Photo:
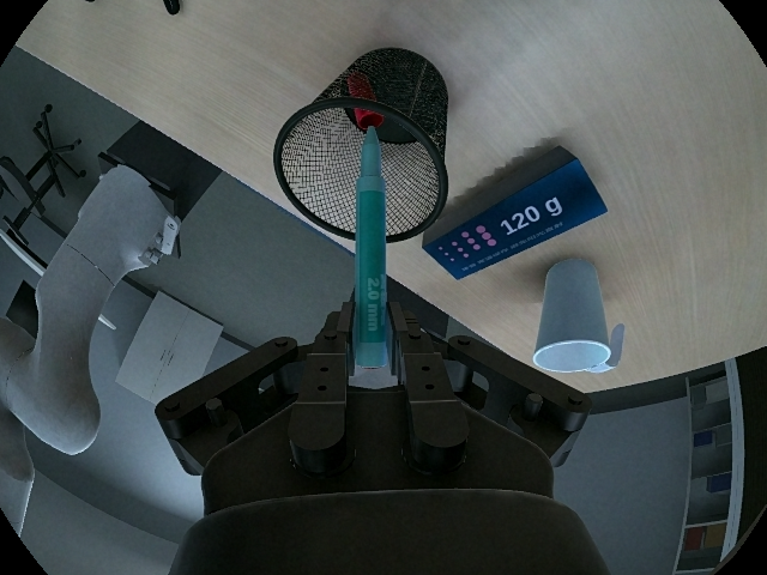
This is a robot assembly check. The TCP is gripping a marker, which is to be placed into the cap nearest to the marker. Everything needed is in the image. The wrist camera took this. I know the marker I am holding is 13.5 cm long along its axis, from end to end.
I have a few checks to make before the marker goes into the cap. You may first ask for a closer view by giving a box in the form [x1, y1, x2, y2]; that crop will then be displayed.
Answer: [300, 70, 420, 190]
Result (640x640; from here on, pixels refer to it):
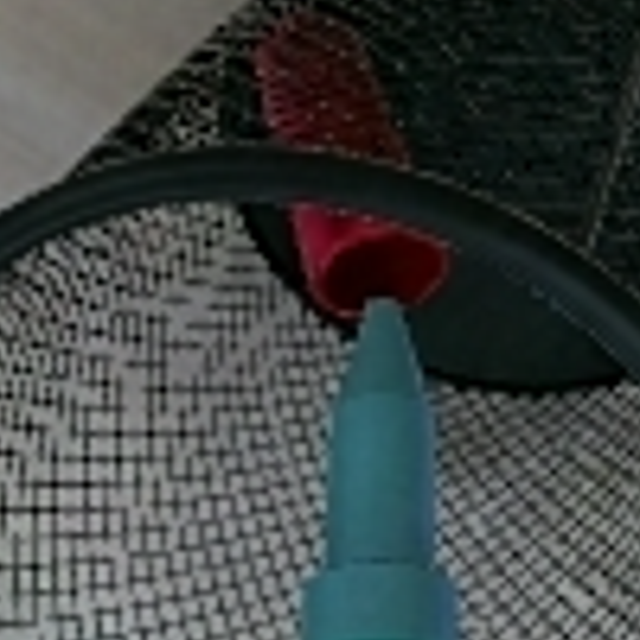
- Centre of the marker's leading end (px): [383, 302]
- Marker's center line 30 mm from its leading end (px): [380, 542]
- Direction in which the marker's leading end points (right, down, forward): [-0.01, -1.00, 0.03]
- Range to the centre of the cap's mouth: 19.9 cm
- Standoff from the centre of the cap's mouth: 11.1 mm
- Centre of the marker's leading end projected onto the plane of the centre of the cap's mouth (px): [360, 232]
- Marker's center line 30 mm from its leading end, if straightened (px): [451, 519]

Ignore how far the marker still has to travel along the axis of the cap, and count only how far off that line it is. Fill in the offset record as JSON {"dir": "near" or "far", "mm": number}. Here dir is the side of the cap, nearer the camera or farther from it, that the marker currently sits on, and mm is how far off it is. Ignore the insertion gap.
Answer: {"dir": "near", "mm": 9.0}

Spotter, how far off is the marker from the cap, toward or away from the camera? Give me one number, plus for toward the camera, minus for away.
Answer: +9.0 mm

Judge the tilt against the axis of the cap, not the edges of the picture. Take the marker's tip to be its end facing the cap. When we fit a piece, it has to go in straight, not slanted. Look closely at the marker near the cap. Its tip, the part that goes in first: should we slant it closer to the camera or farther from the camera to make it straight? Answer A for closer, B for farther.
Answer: B

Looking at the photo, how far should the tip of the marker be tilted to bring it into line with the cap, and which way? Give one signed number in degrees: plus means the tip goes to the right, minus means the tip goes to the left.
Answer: -15°

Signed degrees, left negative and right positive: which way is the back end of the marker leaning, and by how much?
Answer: -15°
